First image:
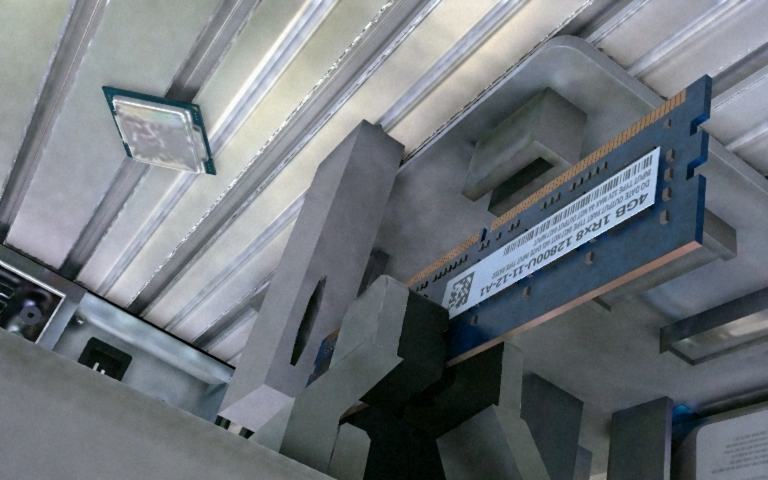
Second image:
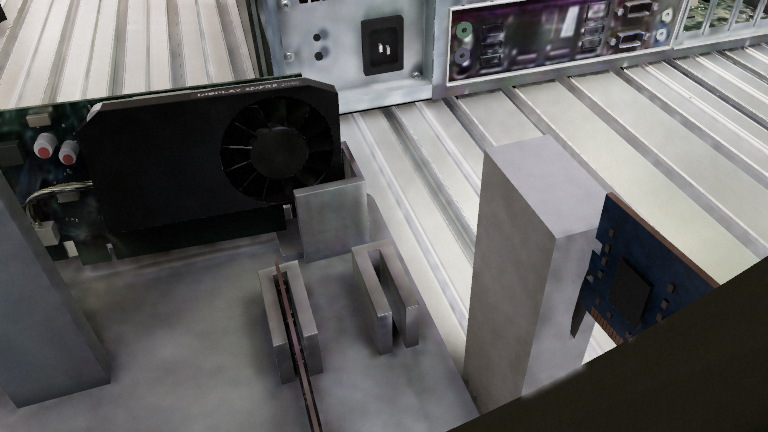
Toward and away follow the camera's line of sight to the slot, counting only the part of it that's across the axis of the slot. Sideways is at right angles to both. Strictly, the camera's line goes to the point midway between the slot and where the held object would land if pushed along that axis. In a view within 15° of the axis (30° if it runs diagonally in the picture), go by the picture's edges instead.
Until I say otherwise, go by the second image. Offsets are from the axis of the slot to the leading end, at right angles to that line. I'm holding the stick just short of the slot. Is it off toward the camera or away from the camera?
It's off toward the camera.

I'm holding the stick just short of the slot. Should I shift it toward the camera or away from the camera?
I should shift it away from the camera.

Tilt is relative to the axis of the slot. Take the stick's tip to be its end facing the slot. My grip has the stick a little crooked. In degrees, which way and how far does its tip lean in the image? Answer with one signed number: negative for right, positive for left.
3°

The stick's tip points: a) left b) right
a
